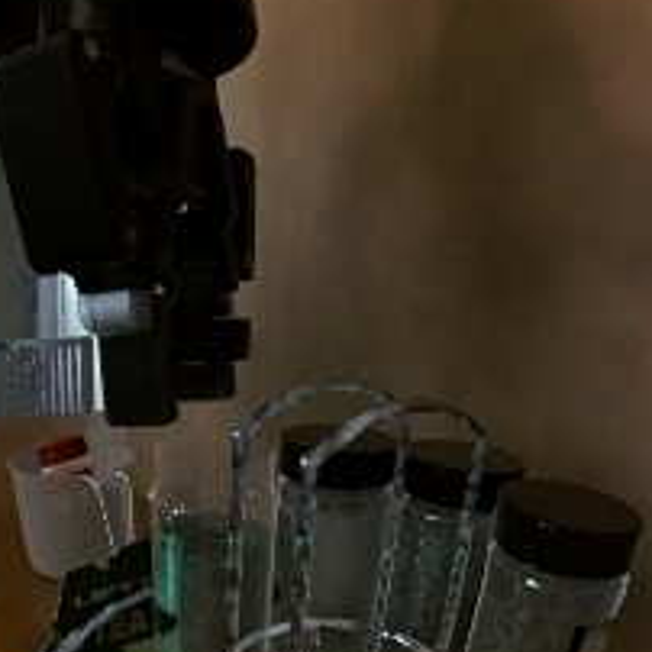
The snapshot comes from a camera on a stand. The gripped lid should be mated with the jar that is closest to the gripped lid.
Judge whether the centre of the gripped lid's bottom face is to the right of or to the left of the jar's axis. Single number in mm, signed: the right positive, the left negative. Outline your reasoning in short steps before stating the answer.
Bottom at (181, 355), jar at (214, 488)
Gap along the axis ≈ 44.6 mm
Pushed straight on, it lands at (181, 486)
Its miss has a component of 33.3 px to the left
Scale that way ≈ 2.95 px/mm
Offset = 33.3 / 2.95 = 11.3 mm
Answer: -11.3
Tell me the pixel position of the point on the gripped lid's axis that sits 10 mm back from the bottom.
(182, 324)
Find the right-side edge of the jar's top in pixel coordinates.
(278, 488)
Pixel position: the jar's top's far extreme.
(213, 468)
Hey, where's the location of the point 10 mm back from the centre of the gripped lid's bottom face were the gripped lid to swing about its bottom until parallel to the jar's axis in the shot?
(181, 324)
